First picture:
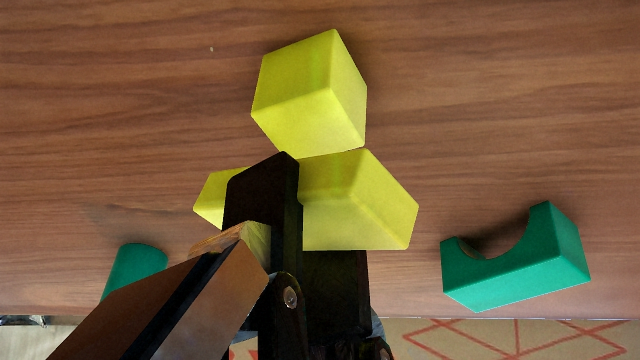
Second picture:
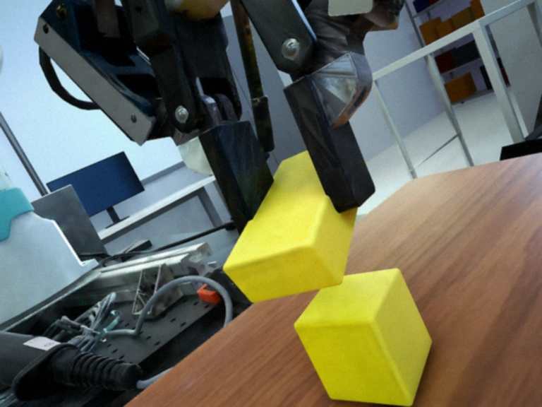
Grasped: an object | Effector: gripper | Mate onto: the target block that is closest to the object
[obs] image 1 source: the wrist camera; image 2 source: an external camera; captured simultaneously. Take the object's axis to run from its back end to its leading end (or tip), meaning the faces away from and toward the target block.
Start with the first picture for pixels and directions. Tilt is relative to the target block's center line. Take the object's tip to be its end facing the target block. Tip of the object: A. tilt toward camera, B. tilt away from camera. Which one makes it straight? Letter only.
B
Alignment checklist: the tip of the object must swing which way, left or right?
left
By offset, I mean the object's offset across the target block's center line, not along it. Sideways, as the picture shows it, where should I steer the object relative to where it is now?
Further left
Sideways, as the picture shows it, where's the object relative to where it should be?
Too far right
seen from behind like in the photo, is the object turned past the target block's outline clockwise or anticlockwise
anticlockwise
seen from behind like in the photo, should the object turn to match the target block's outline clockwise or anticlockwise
clockwise
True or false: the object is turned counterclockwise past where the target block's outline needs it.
True
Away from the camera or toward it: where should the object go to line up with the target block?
Away from it
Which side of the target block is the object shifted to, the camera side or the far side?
The camera side, 2.5 mm.
